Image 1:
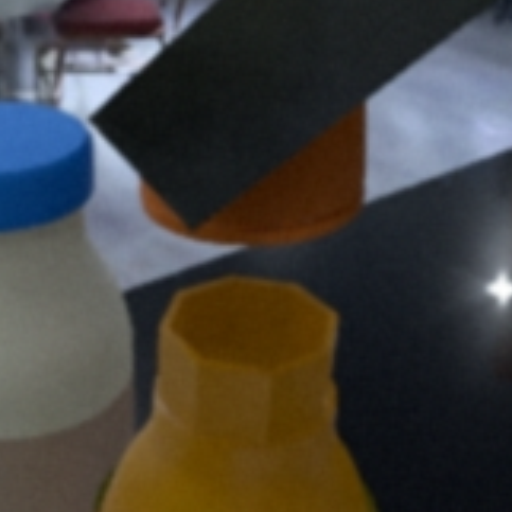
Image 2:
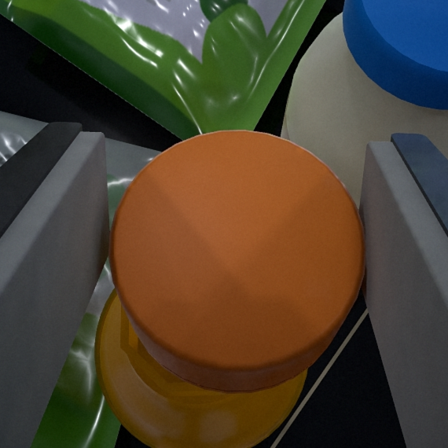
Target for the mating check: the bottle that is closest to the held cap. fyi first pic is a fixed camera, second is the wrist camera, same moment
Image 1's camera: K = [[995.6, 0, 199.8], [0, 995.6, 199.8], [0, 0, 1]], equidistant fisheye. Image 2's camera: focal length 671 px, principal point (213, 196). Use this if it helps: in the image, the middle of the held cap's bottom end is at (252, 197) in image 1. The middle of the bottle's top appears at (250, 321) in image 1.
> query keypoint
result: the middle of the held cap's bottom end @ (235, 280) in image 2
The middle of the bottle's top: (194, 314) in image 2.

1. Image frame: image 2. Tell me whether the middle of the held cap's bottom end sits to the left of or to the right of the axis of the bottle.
right

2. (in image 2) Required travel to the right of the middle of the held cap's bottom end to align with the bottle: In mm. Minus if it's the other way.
-6.6

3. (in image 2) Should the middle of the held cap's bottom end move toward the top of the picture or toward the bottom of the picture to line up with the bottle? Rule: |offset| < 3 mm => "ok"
ok

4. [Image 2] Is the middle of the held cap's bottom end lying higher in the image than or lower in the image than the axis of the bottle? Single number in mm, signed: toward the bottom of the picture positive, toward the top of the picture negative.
-2.0

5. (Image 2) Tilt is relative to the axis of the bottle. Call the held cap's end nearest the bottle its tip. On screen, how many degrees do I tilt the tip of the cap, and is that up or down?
4°, up

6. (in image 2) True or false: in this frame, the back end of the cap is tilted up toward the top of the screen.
True
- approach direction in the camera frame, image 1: [-0.03, 0.90, 0.44]
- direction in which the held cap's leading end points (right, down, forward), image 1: [0.03, 0.90, 0.42]
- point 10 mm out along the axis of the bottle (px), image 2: (191, 302)
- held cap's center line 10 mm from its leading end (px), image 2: (236, 258)
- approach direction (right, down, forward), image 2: [0.01, 0.34, 0.94]
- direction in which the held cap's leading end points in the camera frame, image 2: [0.02, 0.40, 0.92]
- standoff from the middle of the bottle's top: 16.9 mm
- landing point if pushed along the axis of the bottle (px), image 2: (233, 302)
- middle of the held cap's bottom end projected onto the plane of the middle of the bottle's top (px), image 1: (246, 297)

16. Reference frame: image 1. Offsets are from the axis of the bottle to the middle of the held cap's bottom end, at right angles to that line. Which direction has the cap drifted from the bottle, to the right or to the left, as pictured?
It has drifted to the left.
